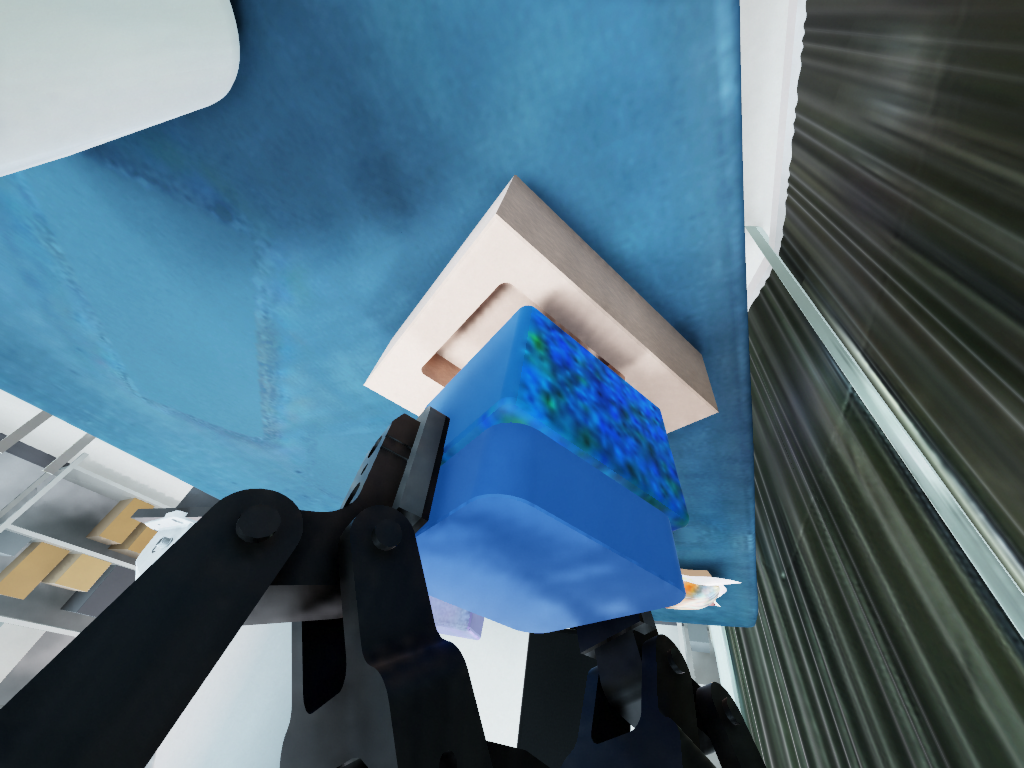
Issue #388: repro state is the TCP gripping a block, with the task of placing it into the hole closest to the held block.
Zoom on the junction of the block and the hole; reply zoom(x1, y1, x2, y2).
zoom(290, 100, 820, 630)
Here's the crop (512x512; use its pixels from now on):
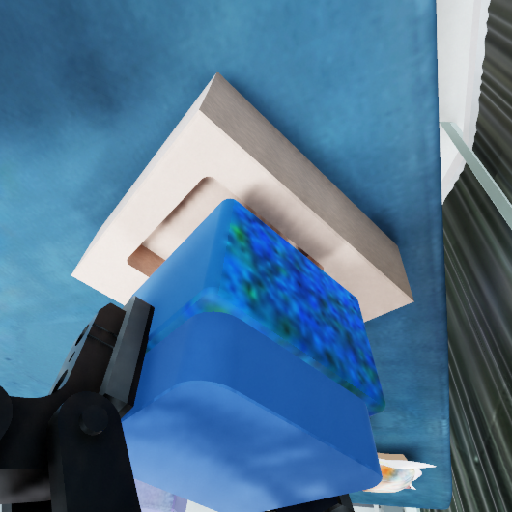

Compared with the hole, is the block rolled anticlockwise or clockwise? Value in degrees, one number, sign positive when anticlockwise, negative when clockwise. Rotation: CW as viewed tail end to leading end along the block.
1

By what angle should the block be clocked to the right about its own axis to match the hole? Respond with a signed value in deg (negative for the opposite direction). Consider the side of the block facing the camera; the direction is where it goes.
1

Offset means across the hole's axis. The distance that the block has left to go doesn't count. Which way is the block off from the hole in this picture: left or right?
right

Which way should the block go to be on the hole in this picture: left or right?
left

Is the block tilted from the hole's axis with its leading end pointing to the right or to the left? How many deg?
Left, 2°

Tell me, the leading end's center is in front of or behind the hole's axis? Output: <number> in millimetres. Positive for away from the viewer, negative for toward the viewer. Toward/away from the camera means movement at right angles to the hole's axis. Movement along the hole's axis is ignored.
-6

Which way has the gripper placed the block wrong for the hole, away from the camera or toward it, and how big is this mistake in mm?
Toward the camera, 6 mm.

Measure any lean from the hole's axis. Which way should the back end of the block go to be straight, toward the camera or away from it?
Away from the camera, by 6°.

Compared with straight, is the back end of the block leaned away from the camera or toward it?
Toward the camera

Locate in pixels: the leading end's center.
x=238, y=300

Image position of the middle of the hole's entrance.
x=220, y=265

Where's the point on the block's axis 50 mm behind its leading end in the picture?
x=225, y=425

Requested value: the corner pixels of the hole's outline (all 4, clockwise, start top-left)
x=207, y=172, x=327, y=270, x=228, y=326, x=124, y=261

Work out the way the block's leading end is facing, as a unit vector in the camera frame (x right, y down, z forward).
[0.12, -0.65, 0.75]

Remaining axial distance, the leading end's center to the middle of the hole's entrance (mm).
23 mm

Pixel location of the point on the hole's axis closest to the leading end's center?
x=211, y=305

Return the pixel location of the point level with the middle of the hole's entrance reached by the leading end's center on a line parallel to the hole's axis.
x=244, y=260
